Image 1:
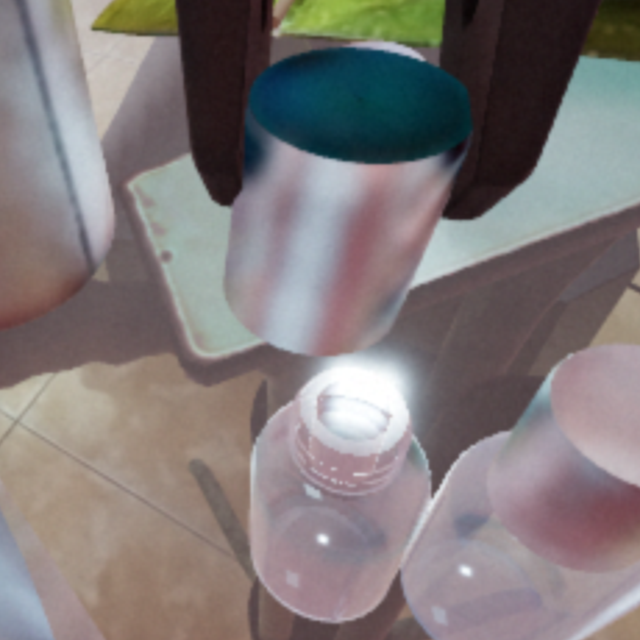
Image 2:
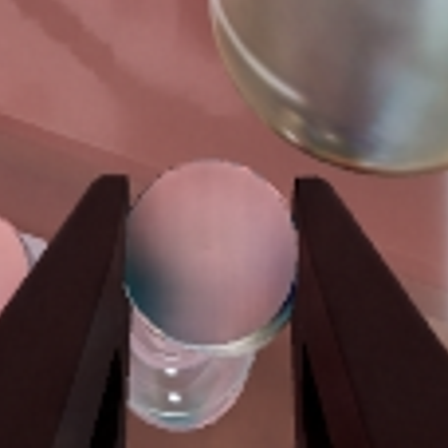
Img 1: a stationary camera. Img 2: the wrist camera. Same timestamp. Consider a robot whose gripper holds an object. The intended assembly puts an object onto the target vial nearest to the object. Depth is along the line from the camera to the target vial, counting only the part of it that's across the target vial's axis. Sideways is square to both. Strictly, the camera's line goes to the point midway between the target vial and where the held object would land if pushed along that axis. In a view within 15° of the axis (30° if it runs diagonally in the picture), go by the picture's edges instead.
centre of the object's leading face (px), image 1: (308, 289)
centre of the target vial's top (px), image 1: (352, 409)
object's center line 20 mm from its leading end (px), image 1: (353, 118)
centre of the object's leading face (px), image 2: (226, 274)
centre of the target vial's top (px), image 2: (172, 305)
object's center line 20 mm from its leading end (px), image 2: (210, 253)
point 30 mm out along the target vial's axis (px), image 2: (165, 260)
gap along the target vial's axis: 22.1 mm
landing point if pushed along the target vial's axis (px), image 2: (223, 306)
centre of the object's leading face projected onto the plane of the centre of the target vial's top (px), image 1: (296, 401)
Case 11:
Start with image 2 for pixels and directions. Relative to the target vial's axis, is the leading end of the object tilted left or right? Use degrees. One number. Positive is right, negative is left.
6
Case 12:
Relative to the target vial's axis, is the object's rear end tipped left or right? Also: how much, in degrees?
left, 6 degrees
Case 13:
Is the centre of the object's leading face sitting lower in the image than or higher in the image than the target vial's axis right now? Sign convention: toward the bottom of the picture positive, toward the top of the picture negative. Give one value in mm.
0.0
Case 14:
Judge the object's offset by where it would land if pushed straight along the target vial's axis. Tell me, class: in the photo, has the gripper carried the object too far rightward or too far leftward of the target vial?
It has carried it too far rightward.
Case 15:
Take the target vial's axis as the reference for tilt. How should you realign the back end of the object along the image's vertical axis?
Tilt it up
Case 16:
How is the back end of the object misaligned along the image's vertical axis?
Tilted down
